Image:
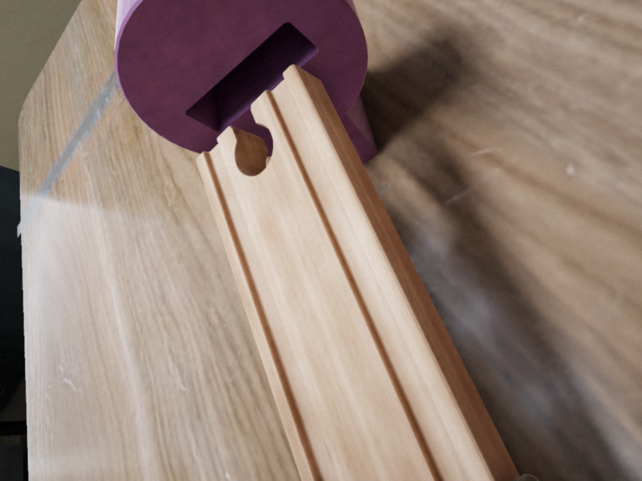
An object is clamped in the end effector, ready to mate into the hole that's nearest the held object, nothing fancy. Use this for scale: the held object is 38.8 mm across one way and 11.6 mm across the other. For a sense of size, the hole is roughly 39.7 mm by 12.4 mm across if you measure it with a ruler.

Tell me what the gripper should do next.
Swing the object's tail end 11° left and 5° toward the camera, pivoting on its leading end. Move the object 0.33 cm toward the camera. Then slide it straight in.
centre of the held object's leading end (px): (255, 120)
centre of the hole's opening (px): (249, 83)
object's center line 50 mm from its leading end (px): (325, 293)
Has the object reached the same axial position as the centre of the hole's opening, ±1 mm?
no
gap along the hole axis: 1.02 cm
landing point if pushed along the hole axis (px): (251, 92)
